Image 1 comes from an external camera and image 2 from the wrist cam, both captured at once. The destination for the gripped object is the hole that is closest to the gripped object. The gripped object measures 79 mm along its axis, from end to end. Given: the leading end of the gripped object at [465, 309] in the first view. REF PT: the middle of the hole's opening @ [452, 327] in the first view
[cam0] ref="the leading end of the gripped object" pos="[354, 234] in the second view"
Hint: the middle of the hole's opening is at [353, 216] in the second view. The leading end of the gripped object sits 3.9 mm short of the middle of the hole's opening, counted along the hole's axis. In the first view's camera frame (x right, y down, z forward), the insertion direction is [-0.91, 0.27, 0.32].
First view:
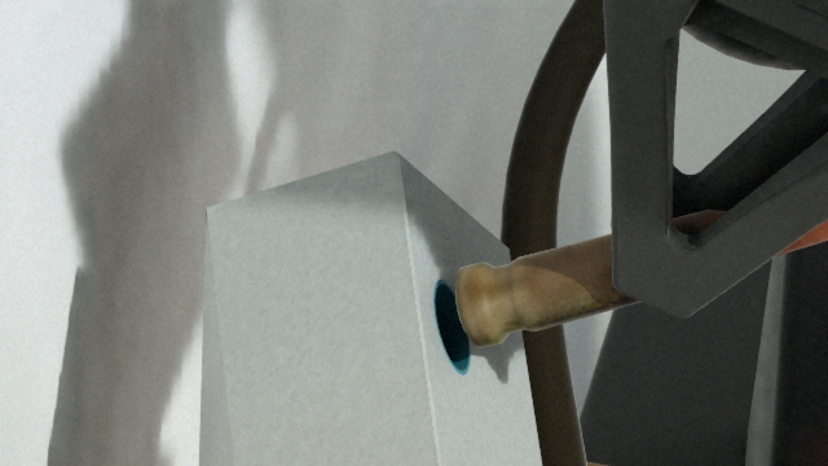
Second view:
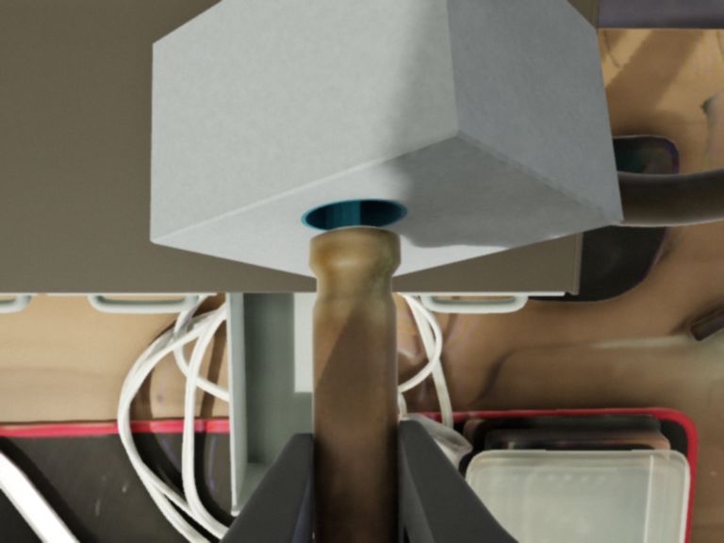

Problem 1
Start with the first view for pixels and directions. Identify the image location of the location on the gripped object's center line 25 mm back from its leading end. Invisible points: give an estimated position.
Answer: [594, 275]

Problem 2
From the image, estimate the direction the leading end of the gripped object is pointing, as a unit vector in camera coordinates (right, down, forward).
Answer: [-0.91, 0.25, 0.32]

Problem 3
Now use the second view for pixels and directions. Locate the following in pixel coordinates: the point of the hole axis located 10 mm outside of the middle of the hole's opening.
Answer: [357, 275]

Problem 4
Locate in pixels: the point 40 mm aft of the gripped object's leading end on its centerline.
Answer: [365, 496]

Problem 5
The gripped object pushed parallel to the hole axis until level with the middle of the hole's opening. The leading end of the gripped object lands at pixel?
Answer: [353, 211]

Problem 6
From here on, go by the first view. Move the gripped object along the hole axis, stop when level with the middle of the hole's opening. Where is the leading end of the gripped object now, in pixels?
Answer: [446, 314]

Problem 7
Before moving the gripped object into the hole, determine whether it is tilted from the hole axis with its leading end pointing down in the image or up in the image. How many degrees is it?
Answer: Up, 1 deg

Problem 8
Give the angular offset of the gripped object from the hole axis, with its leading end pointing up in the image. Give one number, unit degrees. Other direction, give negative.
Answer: 1

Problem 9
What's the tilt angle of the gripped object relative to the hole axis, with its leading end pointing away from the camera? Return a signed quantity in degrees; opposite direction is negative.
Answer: 0

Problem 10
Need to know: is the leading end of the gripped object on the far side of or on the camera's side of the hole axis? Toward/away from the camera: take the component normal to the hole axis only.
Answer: Camera's side

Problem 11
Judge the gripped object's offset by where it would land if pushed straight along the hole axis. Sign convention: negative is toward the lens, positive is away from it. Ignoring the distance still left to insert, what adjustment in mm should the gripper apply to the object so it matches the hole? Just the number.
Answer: 1.4

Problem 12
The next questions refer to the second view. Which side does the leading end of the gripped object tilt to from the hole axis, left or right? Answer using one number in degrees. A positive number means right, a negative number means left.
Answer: 1
